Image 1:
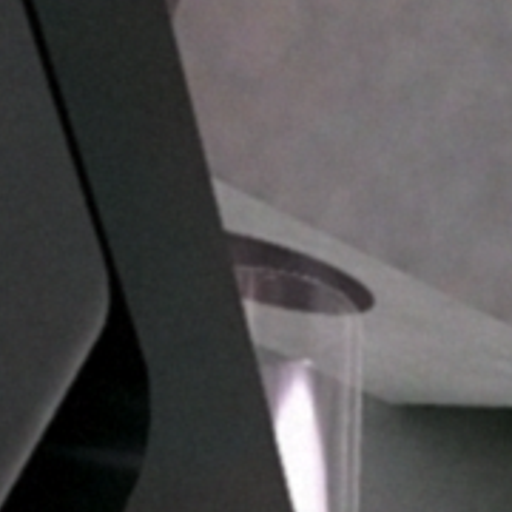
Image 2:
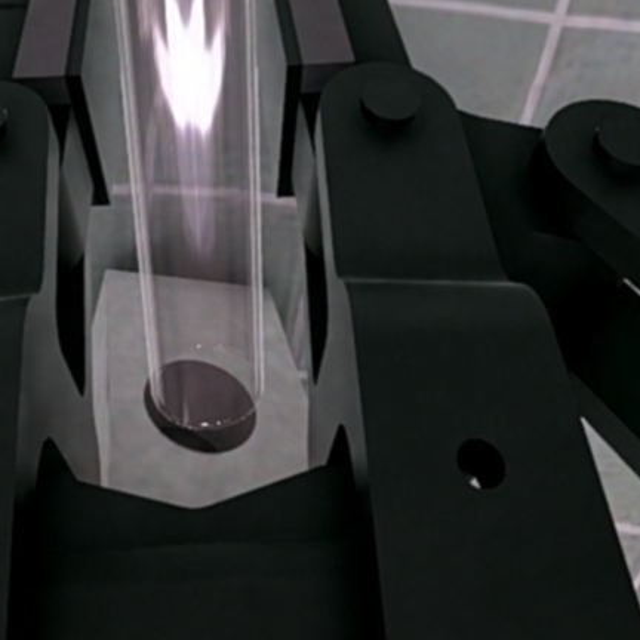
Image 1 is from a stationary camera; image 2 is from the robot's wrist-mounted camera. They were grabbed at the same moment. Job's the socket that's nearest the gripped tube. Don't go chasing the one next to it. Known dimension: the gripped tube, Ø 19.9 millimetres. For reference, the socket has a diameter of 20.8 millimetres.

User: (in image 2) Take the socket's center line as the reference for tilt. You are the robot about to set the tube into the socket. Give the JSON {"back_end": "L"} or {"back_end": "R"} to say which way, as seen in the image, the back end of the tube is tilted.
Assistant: {"back_end": "L"}
